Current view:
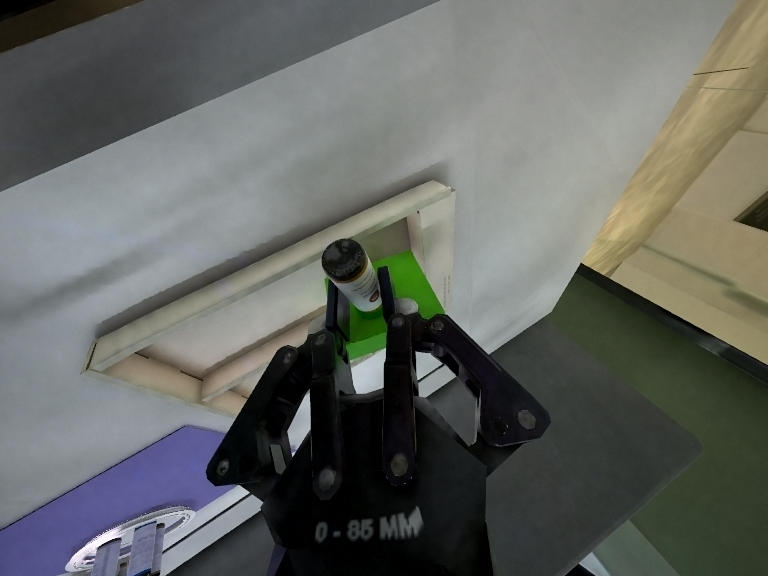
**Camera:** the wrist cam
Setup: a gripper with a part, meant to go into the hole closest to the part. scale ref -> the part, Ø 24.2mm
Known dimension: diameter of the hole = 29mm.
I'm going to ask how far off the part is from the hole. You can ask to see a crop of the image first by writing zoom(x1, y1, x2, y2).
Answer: zoom(260, 200, 430, 370)
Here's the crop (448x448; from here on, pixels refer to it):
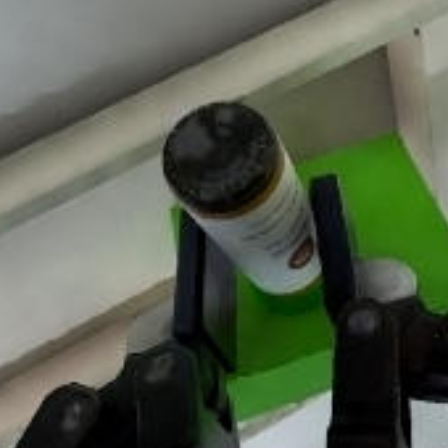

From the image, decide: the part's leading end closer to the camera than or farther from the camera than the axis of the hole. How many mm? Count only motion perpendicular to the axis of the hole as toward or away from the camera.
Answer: 3 mm closer

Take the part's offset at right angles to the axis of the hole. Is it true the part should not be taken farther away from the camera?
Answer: No

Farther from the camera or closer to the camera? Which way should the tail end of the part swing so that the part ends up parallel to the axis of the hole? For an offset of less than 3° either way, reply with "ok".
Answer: farther

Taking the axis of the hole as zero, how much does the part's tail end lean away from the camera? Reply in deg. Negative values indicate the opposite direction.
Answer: -16

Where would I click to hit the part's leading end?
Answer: (294, 266)

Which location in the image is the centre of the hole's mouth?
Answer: (294, 275)

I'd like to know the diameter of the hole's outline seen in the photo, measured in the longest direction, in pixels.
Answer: 94

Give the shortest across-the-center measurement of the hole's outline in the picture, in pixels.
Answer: 74

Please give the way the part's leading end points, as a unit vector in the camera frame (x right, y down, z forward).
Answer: [0.17, 0.38, 0.91]

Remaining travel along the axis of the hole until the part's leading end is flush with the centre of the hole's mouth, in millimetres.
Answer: 7 mm

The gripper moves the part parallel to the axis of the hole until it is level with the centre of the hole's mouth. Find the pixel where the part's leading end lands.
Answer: (300, 280)

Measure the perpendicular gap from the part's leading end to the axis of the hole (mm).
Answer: 3
